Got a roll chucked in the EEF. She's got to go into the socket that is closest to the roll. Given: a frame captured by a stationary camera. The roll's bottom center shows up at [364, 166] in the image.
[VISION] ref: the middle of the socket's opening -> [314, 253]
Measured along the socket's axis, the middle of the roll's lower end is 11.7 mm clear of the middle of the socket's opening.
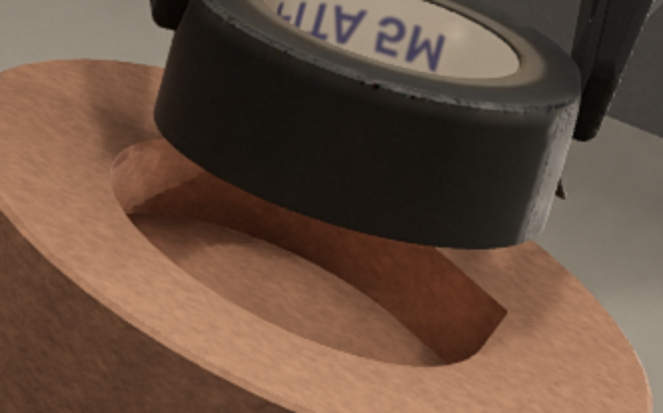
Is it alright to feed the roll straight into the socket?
Not yet. Tilt the roll's tail end 9° to the right and 3° nearer to the camera, pivoting on its bottom. Move the roll 0.8 mm to the left and 2.8 mm nearer to the camera. Then guide it straight in.

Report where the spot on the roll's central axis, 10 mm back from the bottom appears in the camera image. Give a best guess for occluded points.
[387, 89]

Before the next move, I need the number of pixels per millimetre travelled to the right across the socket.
8.4

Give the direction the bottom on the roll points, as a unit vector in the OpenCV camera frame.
[-0.27, 0.91, 0.32]

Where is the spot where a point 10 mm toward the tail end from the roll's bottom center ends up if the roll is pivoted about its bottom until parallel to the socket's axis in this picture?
[398, 95]

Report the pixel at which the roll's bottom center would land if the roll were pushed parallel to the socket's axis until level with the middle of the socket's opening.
[324, 248]
